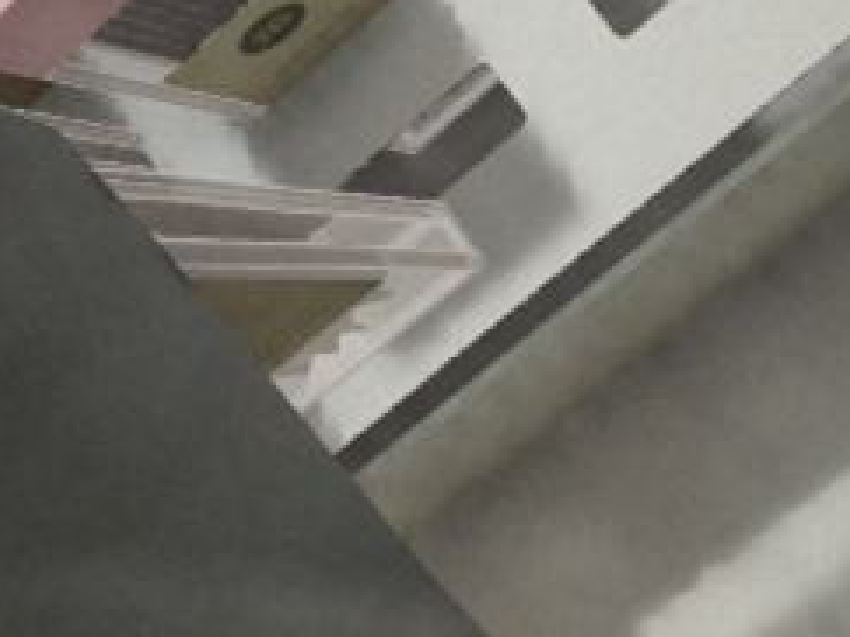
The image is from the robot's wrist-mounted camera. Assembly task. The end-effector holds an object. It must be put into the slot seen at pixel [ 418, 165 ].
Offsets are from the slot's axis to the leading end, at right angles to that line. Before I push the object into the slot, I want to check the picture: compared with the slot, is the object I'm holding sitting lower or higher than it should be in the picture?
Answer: lower
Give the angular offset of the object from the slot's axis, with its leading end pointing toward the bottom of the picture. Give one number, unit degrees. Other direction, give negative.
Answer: -1
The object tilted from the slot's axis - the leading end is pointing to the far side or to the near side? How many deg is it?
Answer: Far side, 1°
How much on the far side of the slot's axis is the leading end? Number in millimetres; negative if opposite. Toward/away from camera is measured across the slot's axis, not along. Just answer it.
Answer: -4.9
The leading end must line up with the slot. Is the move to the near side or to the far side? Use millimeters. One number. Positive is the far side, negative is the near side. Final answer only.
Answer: 4.9
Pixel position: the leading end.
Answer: (366, 314)
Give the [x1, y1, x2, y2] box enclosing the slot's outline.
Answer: [316, 64, 524, 263]
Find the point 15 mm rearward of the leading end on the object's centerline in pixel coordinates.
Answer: (269, 317)
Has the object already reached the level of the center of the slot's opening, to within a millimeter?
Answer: No
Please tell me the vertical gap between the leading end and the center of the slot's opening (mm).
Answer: 17.6 mm
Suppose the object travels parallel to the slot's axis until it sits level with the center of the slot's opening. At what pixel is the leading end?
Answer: (464, 318)
